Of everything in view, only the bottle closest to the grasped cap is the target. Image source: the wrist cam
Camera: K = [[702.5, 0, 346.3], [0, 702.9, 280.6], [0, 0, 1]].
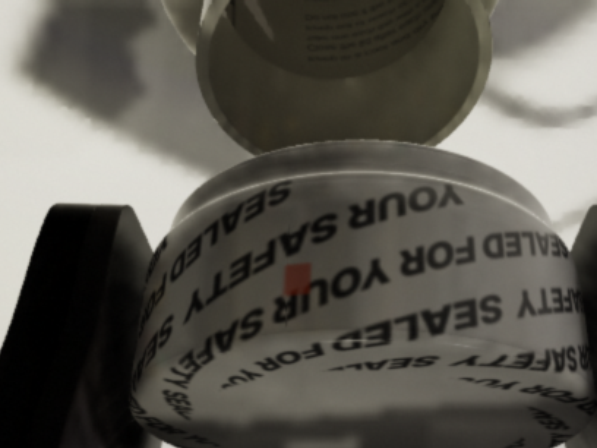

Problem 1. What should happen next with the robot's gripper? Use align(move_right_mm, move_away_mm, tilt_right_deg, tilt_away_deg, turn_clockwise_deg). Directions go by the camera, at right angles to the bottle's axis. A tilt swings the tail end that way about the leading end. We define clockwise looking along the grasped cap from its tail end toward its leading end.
align(0.6, -4.6, 6, -6, 0)

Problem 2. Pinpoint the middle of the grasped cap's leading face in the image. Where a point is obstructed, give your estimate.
[361, 257]

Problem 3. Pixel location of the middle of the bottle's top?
[345, 75]

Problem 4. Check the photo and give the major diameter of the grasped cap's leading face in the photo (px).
384

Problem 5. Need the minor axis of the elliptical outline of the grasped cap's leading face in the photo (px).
195

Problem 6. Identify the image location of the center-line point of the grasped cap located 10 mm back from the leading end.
[360, 351]

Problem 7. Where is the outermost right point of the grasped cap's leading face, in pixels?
[552, 251]

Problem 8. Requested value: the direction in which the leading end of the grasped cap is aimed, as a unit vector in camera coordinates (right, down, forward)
[0.01, -0.89, 0.46]

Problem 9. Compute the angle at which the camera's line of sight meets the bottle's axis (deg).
39

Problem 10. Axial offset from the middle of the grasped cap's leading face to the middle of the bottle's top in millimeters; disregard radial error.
21.7 mm

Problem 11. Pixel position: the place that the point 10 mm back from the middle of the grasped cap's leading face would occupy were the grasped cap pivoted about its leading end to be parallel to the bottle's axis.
[371, 345]

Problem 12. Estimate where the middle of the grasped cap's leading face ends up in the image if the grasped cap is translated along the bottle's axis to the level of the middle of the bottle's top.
[344, 107]

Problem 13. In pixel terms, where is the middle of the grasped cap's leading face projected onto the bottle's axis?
[363, 228]

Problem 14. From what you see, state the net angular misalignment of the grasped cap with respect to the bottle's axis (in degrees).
9
